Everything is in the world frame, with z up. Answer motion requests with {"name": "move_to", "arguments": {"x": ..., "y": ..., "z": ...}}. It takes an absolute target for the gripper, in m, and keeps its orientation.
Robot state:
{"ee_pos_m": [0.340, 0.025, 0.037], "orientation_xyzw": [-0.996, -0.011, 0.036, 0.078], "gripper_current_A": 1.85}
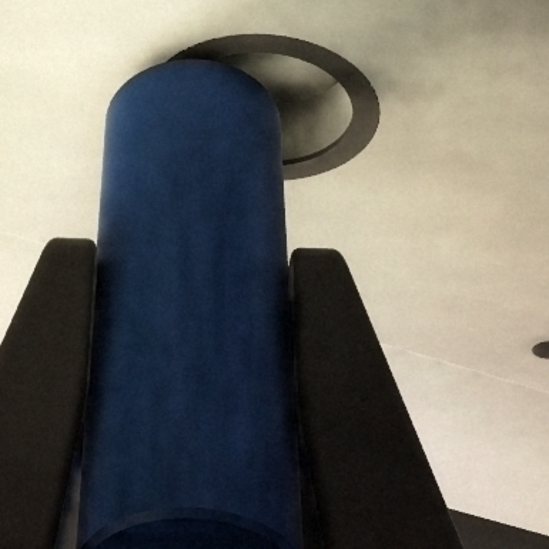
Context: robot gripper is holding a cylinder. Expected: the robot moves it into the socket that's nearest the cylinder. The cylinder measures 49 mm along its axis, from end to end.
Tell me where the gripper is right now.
[0.340, 0.025, 0.037]

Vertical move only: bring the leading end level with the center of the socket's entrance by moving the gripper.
{"name": "move_to", "arguments": {"x": 0.340, "y": 0.025, "z": 0.034}}
